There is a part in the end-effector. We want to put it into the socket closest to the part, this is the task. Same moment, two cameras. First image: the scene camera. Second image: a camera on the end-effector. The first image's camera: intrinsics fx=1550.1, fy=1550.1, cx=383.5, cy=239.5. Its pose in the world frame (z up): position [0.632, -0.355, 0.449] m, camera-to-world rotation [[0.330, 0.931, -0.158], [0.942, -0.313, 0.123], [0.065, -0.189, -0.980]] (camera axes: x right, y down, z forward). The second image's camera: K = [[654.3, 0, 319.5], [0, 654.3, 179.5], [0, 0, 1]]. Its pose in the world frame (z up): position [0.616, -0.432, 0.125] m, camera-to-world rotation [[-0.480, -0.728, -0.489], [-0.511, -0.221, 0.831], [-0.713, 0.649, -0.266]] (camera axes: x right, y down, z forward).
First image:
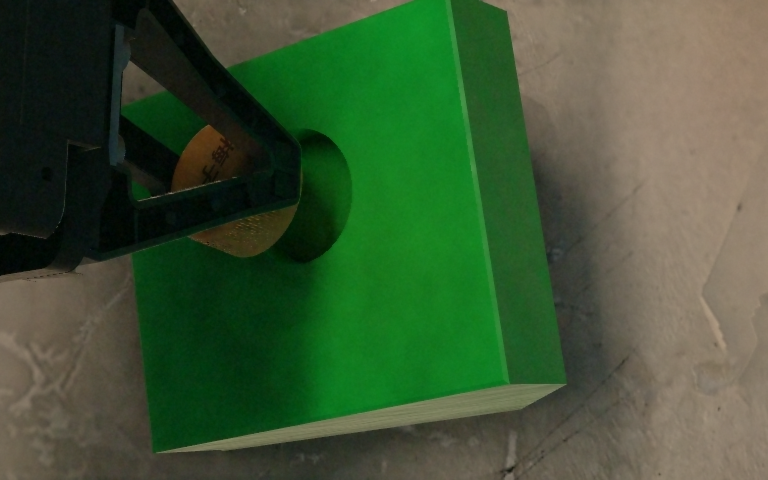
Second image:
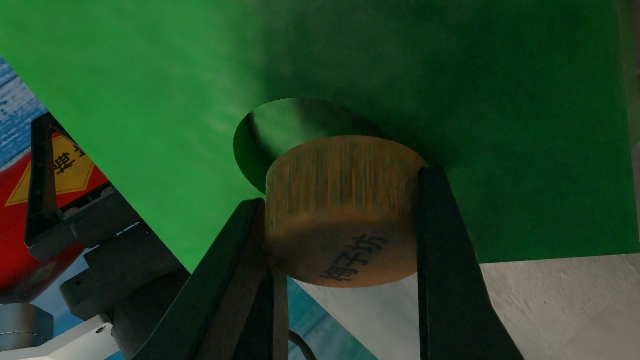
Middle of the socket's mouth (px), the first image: (296, 196)
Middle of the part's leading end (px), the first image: (257, 196)
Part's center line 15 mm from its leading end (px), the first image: (210, 177)
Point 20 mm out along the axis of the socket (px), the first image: (242, 187)
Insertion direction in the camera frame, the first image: [0.56, 0.08, 0.83]
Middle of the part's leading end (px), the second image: (348, 182)
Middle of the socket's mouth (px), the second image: (314, 162)
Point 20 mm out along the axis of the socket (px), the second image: (291, 245)
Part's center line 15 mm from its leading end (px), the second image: (350, 256)
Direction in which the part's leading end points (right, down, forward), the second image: [0.00, -0.85, 0.52]
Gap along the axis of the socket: 5.2 mm
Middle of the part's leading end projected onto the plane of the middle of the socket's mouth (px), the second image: (353, 161)
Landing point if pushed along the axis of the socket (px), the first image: (271, 198)
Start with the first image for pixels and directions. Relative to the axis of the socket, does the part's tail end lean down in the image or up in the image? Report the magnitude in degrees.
Up, 10 degrees
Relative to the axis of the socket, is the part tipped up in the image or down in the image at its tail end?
Up
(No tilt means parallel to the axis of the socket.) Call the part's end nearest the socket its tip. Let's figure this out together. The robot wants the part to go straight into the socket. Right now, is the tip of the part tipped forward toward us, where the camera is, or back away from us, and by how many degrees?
Forward toward us, 10 degrees.
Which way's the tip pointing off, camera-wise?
Toward the camera.
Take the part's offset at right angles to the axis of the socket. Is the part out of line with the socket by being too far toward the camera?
No
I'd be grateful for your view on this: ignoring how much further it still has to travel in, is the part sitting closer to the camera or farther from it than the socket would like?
farther
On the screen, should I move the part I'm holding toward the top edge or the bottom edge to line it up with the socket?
top
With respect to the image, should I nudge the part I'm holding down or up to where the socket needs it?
up
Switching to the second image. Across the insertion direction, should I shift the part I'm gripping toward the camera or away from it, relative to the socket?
I should shift it away from the camera.
